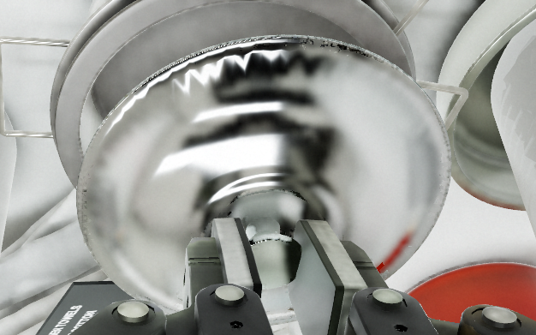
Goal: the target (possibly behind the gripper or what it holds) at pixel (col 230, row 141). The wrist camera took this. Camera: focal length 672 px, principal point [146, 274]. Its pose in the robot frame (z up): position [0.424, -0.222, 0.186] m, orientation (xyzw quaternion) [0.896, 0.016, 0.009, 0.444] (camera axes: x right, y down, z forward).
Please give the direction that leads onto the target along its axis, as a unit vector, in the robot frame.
[0.00, 0.00, -1.00]
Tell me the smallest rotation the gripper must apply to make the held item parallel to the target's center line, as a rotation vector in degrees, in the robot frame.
[7, 0, 0]
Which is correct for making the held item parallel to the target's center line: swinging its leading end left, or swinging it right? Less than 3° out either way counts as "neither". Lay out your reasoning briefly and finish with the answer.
Leading end at [259, 208]
20 mm back along its center line: [268, 261]
If it were straight, that would be at [267, 268]
The difference has a component of 1.8 px right
At about 4.14 px/mm, that's 1.8 / 4.14 = 0.4 mm
Its back end leans asin(0.4 / 20) = 1° that way, so its leading end points left
Answer: neither
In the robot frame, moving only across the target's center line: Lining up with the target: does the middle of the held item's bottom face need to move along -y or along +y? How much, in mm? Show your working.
Move right ≈ -5.2 mm, along [0.97, 0.24, 0.00]
Move farther from the camera ≈ -4.8 mm, along [0.24, -0.97, 0.00]
y: -5.2 × 0.24 + -4.8 × -0.97 = 3.4 mm
Answer: 3.4 mm +y
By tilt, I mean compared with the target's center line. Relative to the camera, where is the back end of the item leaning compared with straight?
Toward the camera
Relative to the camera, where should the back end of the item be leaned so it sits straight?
Away from the camera
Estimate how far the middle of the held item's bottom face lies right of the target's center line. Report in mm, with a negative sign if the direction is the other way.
5.2
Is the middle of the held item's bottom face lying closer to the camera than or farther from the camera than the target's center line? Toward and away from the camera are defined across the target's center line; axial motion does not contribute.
farther
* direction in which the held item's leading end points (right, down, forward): [0.00, -0.72, 0.70]
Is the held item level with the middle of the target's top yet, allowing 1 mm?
no
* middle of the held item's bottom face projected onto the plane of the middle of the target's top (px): [251, 151]
